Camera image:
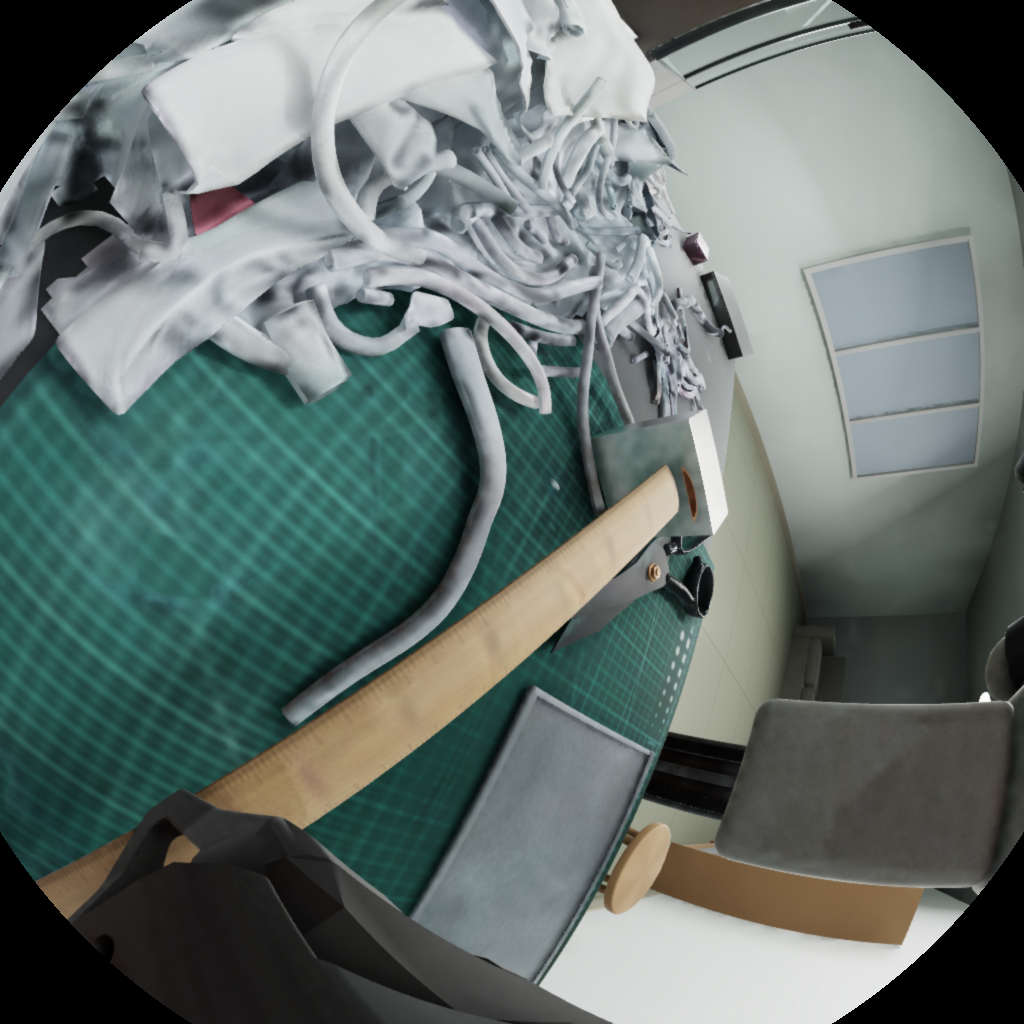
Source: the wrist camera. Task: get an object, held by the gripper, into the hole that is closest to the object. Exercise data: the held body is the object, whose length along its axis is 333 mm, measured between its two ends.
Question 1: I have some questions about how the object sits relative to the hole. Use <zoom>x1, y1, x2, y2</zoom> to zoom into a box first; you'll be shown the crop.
<zoom>570, 390, 750, 570</zoom>
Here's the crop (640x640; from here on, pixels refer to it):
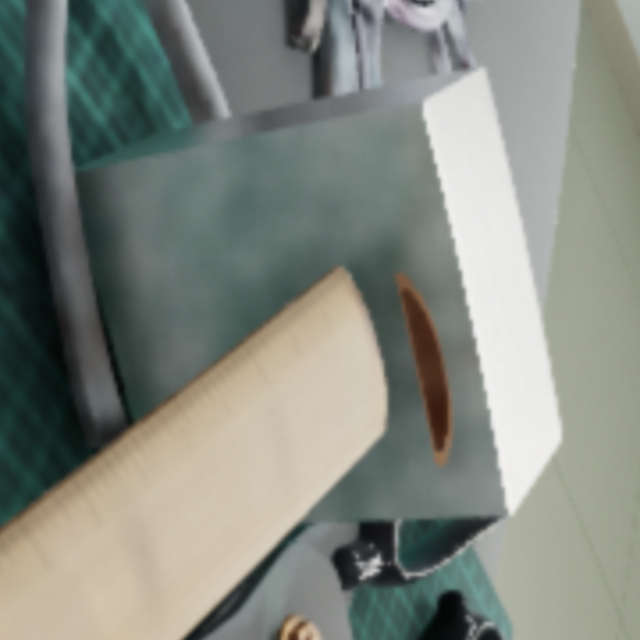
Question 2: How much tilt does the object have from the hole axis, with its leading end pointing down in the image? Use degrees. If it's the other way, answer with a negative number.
-3
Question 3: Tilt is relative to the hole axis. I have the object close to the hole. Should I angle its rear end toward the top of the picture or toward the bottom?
Top
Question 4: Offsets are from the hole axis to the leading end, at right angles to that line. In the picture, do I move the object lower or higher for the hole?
Move it lower in the picture.
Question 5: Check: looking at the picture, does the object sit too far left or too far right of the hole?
Too far left
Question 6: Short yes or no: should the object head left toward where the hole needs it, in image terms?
No
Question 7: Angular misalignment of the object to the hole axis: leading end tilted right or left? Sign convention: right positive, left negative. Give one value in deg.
2
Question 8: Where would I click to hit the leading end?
(368, 349)
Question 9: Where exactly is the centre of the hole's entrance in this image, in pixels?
(431, 370)
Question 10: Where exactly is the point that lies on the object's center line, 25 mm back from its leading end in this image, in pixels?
(295, 417)
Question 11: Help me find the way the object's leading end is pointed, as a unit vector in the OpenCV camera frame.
[0.68, -0.41, 0.60]
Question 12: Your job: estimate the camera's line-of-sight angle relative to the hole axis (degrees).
28
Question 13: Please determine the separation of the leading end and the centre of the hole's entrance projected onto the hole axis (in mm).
18.5
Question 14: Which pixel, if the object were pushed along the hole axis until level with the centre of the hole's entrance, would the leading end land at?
(409, 311)
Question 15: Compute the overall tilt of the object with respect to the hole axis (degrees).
4
